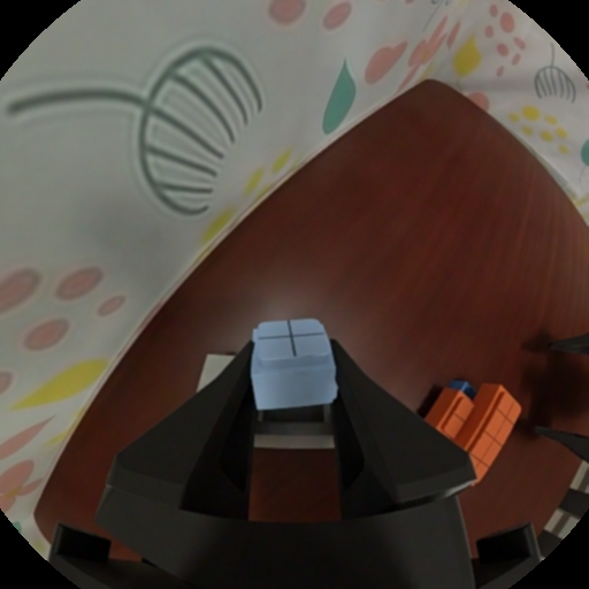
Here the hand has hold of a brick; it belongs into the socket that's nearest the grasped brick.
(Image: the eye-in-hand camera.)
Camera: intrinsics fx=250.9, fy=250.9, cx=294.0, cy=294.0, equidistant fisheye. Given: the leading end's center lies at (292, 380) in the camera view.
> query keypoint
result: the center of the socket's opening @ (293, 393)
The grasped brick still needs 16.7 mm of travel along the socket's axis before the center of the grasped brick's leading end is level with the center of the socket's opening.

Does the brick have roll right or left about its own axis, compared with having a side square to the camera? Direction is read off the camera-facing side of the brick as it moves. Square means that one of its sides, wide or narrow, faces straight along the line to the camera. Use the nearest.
Right
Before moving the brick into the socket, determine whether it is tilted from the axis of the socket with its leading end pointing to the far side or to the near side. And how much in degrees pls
15 deg to the near side
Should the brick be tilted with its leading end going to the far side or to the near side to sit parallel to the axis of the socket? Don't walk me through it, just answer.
Far side
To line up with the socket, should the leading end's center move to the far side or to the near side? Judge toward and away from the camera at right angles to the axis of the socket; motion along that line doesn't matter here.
Far side
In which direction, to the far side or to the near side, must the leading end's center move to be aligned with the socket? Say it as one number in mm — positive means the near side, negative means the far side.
-2.9
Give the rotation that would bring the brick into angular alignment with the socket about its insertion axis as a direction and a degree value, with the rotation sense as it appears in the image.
clockwise 8 deg
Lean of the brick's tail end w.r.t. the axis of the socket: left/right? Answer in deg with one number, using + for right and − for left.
0
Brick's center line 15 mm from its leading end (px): (291, 354)
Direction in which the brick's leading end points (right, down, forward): [0.02, 0.91, 0.40]
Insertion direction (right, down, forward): [0.01, 0.78, 0.62]
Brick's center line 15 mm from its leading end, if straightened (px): (292, 361)
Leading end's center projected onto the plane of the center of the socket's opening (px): (293, 397)
